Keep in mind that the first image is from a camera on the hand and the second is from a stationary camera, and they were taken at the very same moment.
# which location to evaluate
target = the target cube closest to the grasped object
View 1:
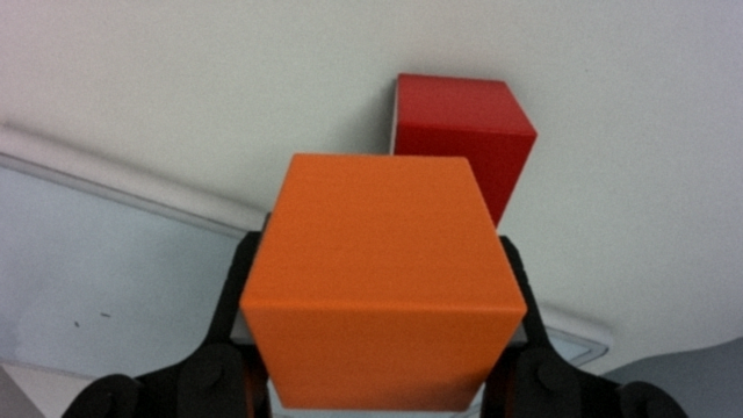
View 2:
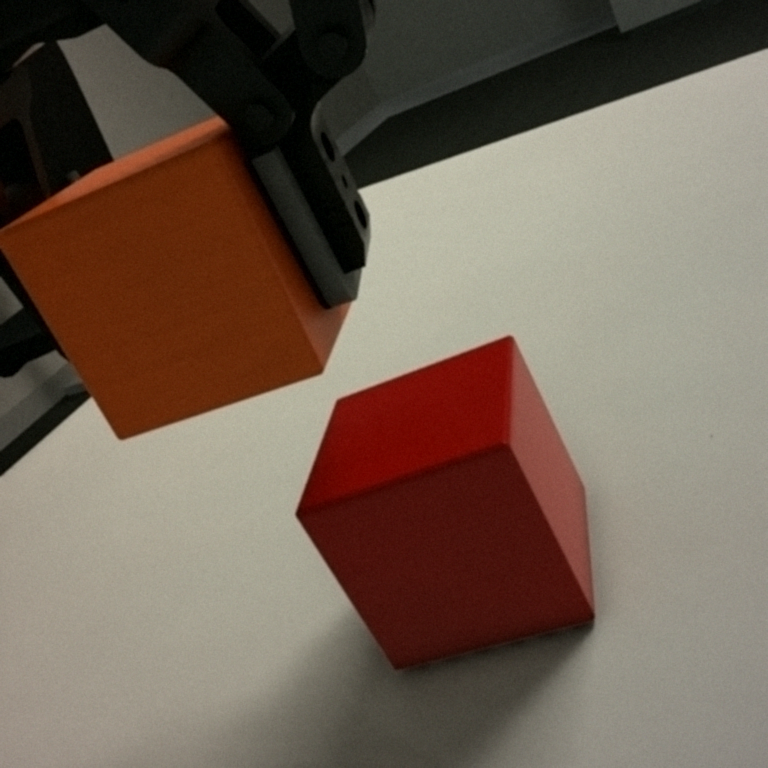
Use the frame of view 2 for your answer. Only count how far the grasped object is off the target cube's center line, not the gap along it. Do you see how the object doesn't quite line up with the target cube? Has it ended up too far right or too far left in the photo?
It's ended up too far left.
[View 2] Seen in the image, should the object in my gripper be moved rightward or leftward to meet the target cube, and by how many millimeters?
Rightward, 25.3 mm
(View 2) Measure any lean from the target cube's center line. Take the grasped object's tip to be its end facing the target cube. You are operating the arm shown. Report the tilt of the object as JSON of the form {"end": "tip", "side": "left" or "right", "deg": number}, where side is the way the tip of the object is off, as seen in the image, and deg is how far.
{"end": "tip", "side": "left", "deg": 4}
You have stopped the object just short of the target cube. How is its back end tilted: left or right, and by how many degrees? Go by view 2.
Right, 4°
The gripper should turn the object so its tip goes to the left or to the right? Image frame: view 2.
So the tip goes to the right.
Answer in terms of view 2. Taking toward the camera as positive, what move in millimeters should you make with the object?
15.0 mm
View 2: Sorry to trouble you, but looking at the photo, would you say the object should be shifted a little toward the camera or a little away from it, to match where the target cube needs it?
toward
